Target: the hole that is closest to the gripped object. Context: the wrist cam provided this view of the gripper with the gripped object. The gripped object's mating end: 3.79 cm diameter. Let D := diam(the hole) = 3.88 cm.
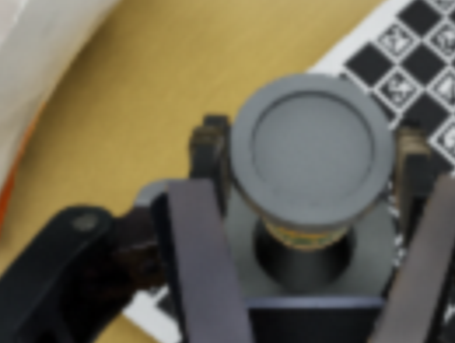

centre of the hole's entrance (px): (304, 239)
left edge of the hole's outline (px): (253, 231)

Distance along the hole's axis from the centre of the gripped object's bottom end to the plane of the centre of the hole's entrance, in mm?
Hard to tell from nearly end-on: probably 0 to 9 mm. A side view would help.
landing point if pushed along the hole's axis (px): (307, 206)
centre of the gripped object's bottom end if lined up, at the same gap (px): (305, 237)

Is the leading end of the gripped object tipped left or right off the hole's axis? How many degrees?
right, 1 deg

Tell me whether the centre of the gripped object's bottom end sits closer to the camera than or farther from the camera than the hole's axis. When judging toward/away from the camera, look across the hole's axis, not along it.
farther

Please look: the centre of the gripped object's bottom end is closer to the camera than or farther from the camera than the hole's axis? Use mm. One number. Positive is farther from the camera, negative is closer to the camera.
13
